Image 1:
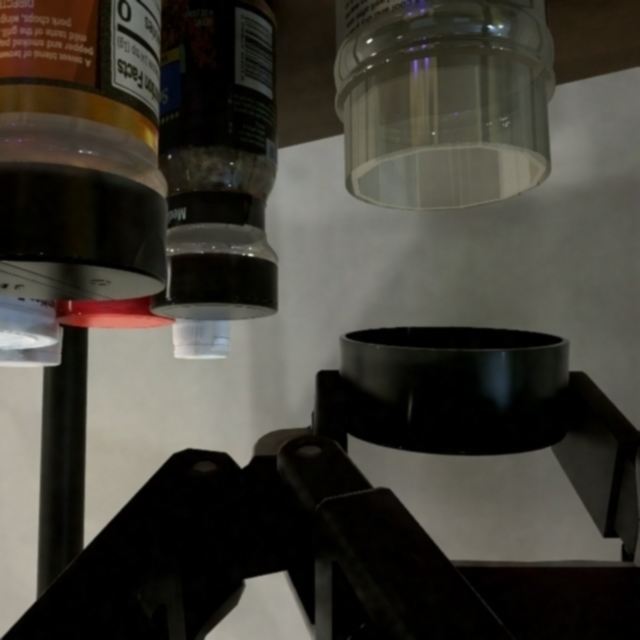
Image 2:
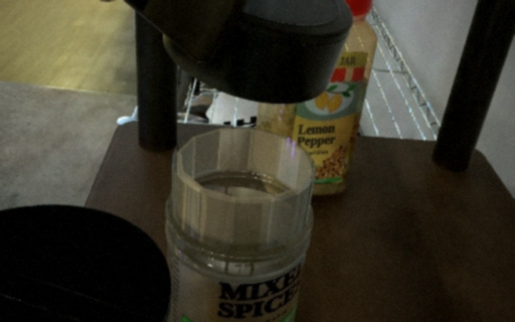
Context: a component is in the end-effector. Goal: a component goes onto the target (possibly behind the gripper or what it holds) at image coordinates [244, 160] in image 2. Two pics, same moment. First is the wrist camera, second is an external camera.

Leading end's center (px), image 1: [450, 336]
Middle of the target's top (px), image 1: [445, 182]
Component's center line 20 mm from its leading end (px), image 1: [449, 417]
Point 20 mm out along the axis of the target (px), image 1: [448, 259]
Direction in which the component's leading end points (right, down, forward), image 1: [0.00, -1.00, -0.08]
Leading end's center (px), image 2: [248, 54]
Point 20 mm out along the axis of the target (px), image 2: [249, 110]
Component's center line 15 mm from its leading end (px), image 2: [261, 11]
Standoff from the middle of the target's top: 39 mm
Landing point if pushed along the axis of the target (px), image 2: [239, 159]
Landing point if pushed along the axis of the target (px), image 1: [444, 179]
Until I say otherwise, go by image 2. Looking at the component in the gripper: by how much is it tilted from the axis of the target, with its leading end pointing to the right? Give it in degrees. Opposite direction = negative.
-10
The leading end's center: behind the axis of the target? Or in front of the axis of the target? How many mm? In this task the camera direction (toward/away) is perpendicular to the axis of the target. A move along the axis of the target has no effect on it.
0 mm
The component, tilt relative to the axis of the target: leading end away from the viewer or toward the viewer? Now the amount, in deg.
Away, 6°
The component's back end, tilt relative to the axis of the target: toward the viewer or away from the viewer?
Toward
